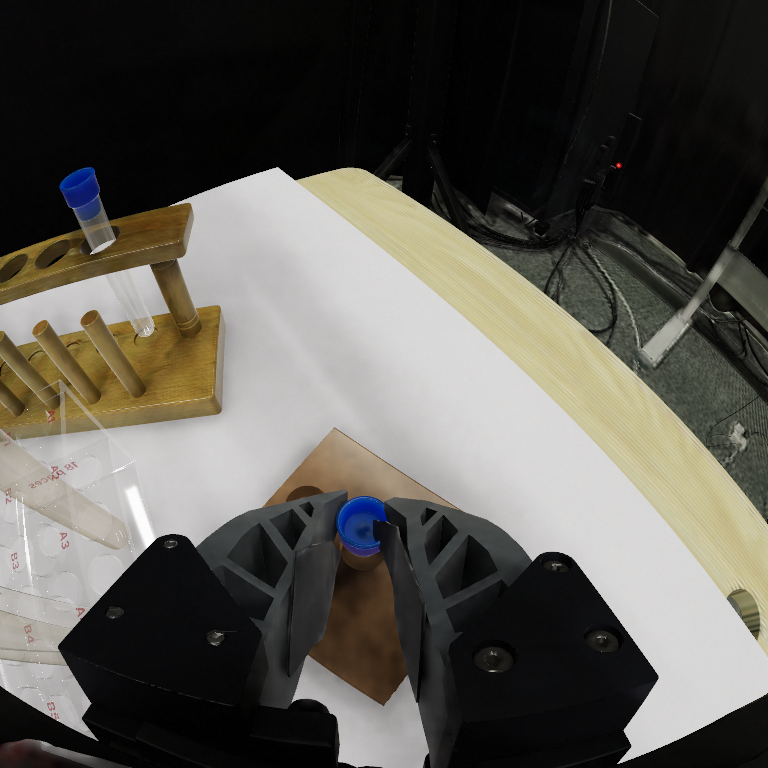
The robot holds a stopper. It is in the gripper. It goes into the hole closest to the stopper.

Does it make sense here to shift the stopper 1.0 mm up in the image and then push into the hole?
No. Swing the stopper's tail end 5° down in the image, pivoting on its leading end. Then make that move, and slide it straight in.
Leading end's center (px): x=363, y=541
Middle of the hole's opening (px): x=363, y=547
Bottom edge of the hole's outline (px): x=362, y=570
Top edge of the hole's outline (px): x=363, y=525
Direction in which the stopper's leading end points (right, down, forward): [-0.07, 0.64, 0.76]
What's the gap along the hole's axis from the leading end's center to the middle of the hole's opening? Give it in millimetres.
Hard to tell from nearly end-on: roughly 8 to 24 mm. A side view would help.
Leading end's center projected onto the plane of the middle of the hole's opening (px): x=363, y=550
